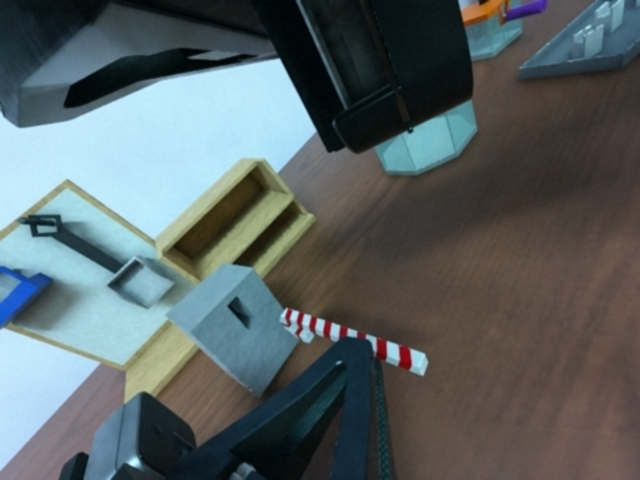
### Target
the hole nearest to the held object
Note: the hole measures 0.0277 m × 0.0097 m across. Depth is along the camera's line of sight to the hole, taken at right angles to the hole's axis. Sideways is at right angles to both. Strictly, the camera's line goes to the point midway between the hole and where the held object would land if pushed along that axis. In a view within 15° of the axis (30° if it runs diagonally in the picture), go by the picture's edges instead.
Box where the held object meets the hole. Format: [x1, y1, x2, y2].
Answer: [180, 230, 420, 470]
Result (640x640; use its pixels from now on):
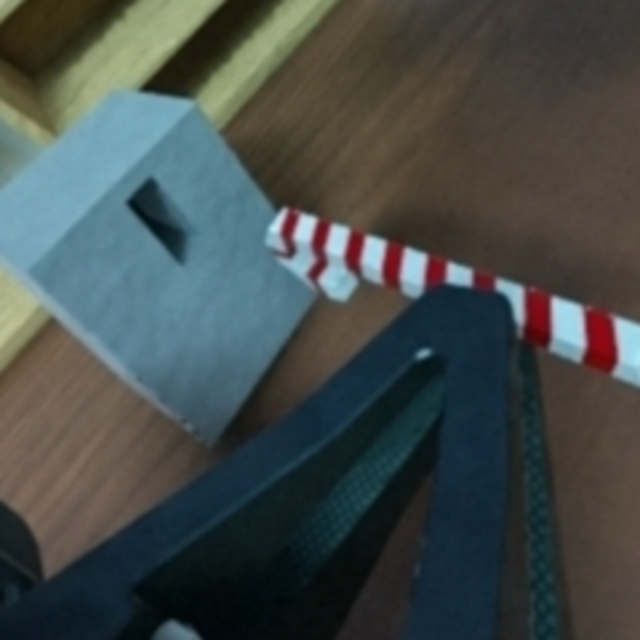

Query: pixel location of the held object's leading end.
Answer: (280, 241)

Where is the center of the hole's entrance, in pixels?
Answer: (167, 222)

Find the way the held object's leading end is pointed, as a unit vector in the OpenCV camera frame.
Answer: [-0.71, -0.02, 0.70]

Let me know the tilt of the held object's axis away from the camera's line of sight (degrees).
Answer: 41°

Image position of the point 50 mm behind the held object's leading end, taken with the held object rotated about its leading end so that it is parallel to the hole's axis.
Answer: (433, 296)

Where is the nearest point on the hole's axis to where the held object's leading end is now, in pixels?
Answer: (237, 250)

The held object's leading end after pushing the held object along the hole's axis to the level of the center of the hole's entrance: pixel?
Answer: (208, 215)

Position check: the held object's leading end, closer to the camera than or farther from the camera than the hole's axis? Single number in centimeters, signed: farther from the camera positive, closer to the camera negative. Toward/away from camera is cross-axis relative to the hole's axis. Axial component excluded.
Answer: 1.2

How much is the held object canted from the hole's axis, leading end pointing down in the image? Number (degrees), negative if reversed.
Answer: -1

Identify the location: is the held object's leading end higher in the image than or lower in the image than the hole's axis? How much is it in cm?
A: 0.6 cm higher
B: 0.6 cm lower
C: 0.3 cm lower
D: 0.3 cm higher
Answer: A

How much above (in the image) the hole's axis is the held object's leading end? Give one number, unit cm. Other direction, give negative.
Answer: 0.6

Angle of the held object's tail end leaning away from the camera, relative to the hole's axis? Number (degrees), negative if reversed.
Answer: -1
